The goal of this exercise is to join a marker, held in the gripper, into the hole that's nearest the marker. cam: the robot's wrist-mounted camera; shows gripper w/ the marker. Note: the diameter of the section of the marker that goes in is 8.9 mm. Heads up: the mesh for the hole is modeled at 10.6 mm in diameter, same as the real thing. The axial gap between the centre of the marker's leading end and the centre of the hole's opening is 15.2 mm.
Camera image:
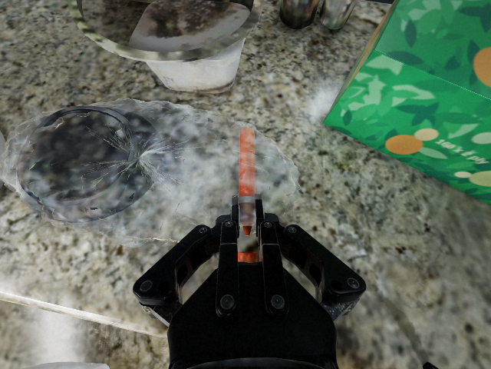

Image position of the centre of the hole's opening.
[247, 252]
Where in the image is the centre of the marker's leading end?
[247, 235]
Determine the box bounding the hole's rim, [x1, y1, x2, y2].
[241, 251, 252, 252]
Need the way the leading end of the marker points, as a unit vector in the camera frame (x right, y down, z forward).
[0.00, 0.94, -0.34]
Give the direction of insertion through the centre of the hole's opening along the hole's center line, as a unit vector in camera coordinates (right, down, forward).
[-0.01, 0.96, -0.27]
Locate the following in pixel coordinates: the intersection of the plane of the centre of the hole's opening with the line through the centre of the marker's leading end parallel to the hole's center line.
[247, 253]
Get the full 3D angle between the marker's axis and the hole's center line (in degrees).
5°
